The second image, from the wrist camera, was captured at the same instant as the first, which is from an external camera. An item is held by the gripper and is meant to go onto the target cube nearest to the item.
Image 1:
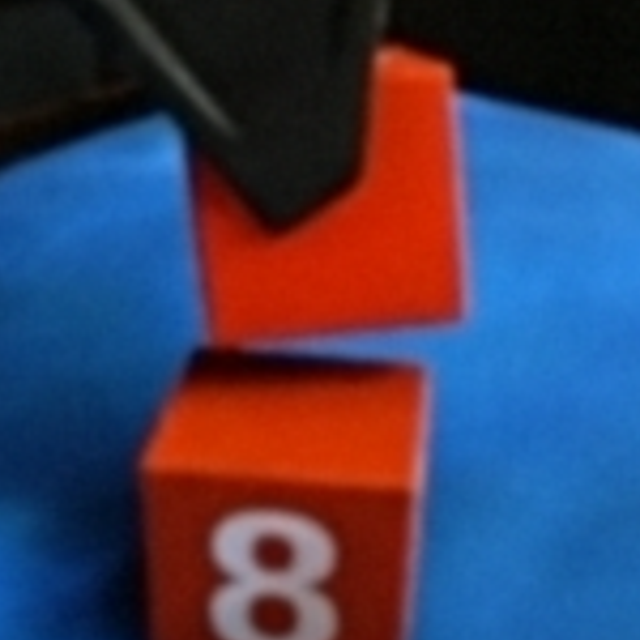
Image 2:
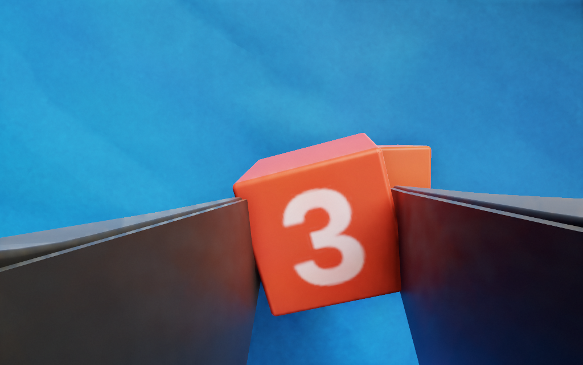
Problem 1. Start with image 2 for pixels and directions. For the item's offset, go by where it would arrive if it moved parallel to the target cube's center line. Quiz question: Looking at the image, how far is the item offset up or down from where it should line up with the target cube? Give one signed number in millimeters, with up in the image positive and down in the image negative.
+1 mm
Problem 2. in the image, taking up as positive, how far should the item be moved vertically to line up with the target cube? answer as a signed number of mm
-1 mm
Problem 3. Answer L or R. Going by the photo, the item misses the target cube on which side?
L
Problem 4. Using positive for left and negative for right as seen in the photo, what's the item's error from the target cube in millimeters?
+17 mm
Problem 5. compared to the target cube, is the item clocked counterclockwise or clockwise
counterclockwise
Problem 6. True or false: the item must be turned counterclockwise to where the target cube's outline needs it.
False
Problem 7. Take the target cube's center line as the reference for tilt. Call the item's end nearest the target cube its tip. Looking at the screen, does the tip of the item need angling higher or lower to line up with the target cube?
Lower
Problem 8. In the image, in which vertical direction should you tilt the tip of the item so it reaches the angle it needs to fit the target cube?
Down
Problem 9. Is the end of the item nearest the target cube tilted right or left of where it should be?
right
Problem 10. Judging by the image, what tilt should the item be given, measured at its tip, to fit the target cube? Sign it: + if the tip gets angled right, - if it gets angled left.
-7°
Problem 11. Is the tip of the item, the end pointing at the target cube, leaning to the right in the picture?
Yes
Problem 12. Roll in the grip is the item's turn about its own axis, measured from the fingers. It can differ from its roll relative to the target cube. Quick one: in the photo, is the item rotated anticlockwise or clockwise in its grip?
It's rotated anticlockwise in its grip.
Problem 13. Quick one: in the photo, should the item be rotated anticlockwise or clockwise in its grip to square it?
It should be rotated clockwise in its grip.
